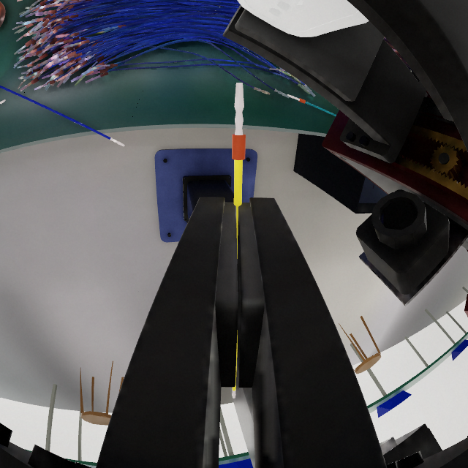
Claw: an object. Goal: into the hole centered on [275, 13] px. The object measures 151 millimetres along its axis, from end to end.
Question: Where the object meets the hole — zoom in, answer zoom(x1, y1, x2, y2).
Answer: zoom(100, 0, 370, 270)
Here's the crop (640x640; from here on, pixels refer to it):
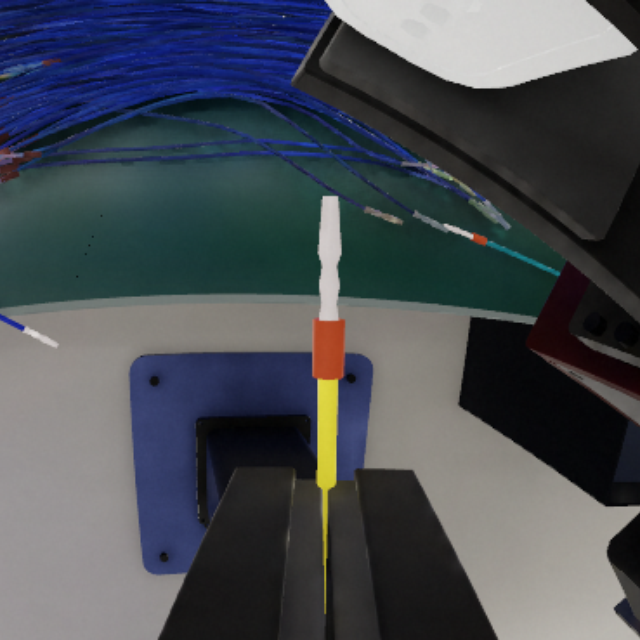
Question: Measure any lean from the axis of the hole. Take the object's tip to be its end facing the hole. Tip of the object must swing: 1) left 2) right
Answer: 2
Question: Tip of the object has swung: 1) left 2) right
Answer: 1
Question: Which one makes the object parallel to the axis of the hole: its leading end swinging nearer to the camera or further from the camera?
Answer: further
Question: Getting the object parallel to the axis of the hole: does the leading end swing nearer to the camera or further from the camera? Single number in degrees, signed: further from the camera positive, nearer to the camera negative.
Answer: 4.6
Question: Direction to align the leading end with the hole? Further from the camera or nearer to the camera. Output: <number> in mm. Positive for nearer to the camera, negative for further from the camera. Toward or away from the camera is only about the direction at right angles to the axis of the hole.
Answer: 6.9
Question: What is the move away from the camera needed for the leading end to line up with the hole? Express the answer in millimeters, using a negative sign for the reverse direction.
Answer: -6.9
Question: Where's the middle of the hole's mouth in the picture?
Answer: [415, 31]
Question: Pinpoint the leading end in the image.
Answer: [330, 196]
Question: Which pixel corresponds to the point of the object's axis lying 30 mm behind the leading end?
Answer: [326, 490]
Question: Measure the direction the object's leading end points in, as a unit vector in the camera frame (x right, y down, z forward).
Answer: [0.01, -0.86, -0.51]
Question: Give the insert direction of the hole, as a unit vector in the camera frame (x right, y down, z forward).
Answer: [0.43, -0.82, -0.37]
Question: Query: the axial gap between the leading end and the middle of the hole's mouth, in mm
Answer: 16.2 mm
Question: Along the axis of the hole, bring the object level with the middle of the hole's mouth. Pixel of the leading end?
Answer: [405, 62]
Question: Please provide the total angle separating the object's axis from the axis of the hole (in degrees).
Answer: 25.9°
